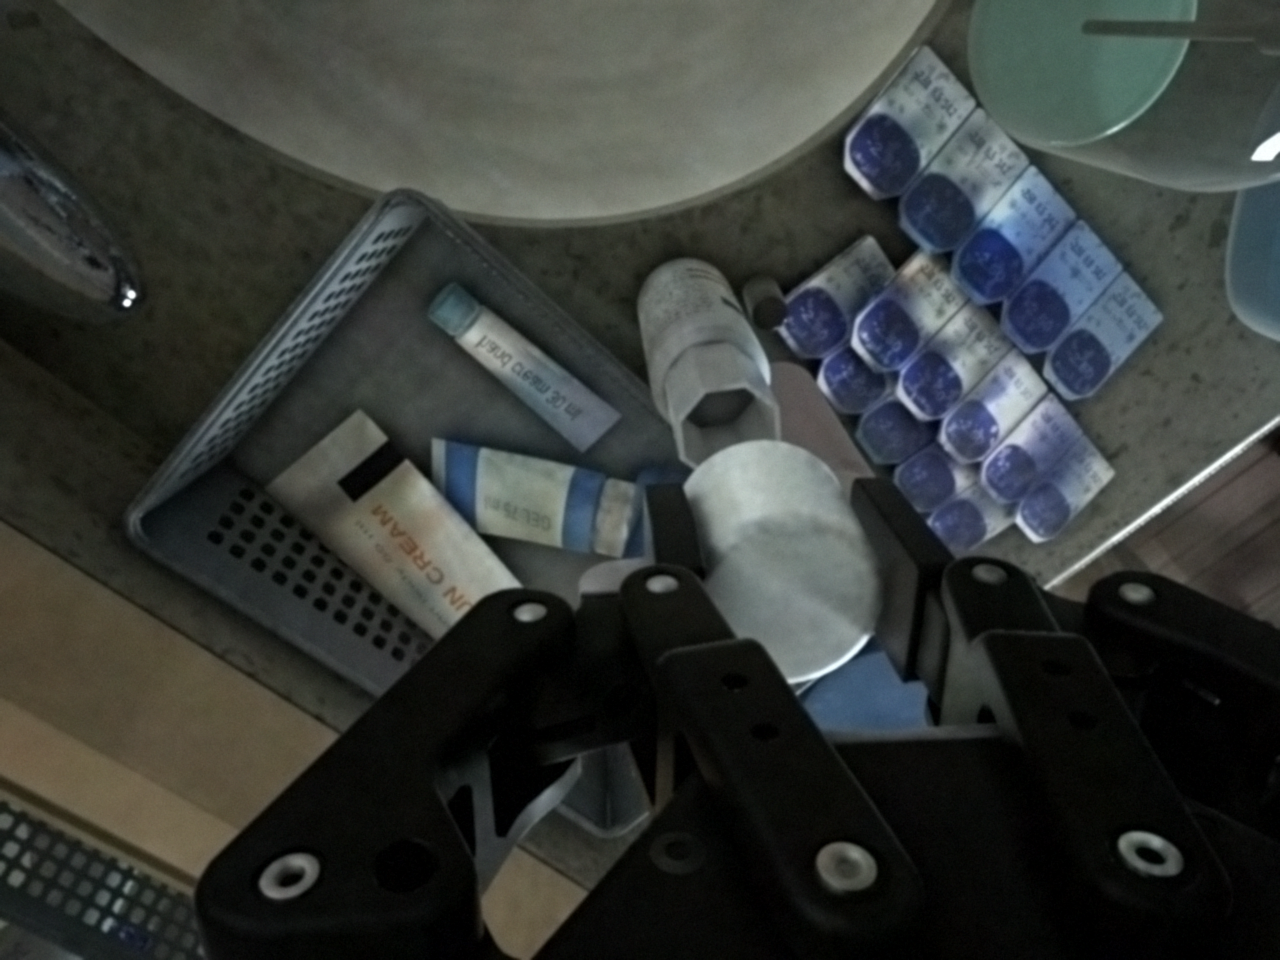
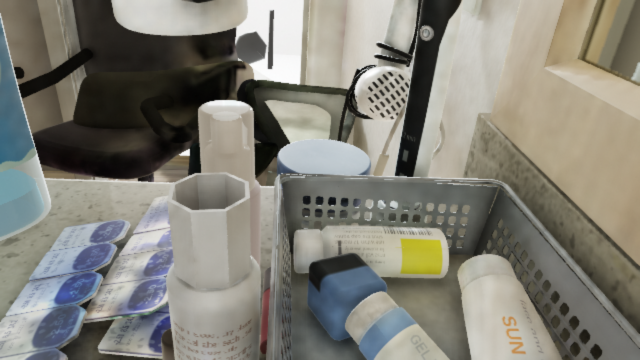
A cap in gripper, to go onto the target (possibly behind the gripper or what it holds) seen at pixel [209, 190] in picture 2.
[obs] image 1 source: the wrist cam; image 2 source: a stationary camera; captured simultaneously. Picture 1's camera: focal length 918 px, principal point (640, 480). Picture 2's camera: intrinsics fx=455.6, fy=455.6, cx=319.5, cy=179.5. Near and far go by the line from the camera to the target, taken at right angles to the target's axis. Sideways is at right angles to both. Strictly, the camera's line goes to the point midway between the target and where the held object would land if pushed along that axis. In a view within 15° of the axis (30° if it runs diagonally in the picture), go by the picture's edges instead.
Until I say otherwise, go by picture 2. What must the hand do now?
Tilt the cap's tail end 3 deg right and 3 deg farther from the camera, pivoting on its leading end. Move the cap 4.2 mm right and 6.6 mm farther from the camera. Then push it straight on.
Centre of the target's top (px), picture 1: (729, 433)
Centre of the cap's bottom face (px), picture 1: (757, 517)
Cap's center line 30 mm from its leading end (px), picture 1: (785, 592)
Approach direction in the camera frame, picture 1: [-0.06, -0.45, 0.89]
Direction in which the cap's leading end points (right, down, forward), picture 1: [-0.04, -0.39, 0.92]
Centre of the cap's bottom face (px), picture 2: (184, 20)
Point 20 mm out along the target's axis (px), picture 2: (206, 137)
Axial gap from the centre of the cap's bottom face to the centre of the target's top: 57.2 mm
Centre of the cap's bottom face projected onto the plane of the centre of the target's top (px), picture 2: (197, 201)
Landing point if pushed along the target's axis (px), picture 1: (718, 407)
